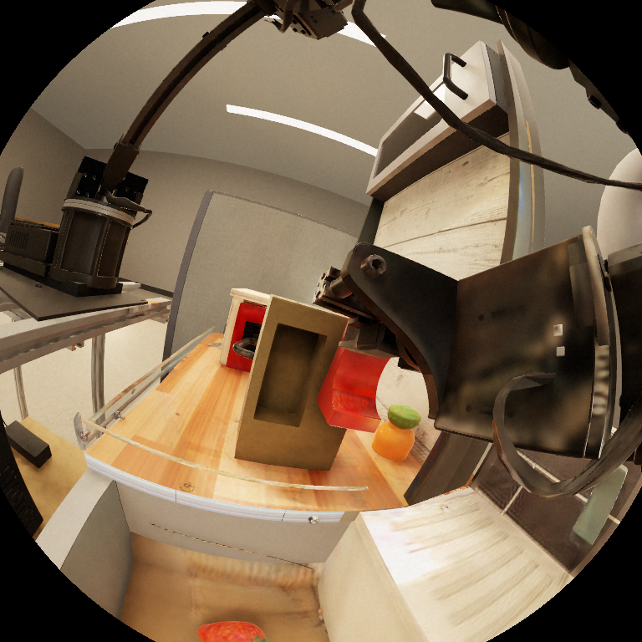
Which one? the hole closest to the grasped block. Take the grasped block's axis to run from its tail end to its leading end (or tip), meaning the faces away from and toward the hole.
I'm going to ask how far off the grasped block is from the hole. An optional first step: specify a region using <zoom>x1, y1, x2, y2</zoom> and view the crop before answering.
<zoom>170, 200, 480, 510</zoom>
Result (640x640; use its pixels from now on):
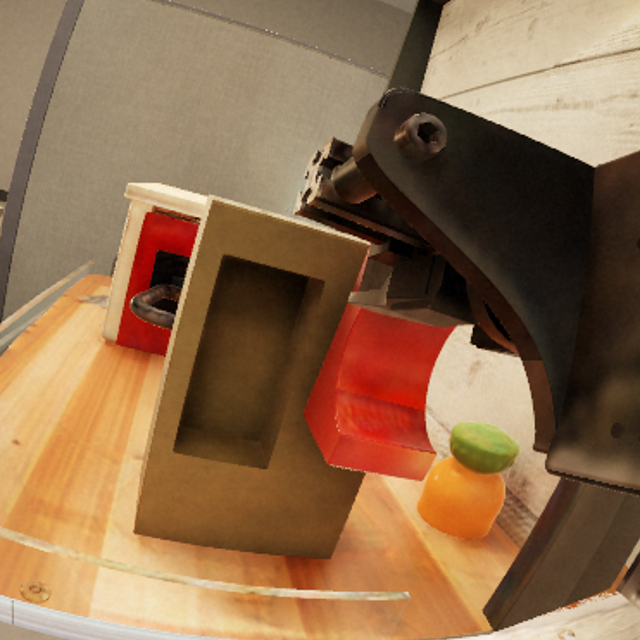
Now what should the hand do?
Turn the grasped block 4 degrees counterclockwise, as seen from its tail end. Move the grasped block 40.1 mm left and 8.0 mm down in the image. Then slide it straight in.
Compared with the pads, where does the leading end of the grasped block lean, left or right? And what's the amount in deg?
0 degrees
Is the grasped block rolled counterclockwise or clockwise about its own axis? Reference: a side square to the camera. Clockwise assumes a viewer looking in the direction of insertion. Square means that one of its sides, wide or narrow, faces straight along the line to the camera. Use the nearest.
counterclockwise
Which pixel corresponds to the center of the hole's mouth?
(245, 371)
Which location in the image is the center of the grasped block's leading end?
(382, 335)
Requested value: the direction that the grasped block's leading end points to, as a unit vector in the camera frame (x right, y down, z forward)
[-0.22, -0.15, 0.96]
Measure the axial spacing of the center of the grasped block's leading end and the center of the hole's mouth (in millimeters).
1.1 mm
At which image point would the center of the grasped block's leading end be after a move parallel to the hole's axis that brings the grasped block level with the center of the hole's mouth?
(381, 334)
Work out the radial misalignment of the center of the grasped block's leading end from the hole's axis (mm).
40.9 mm
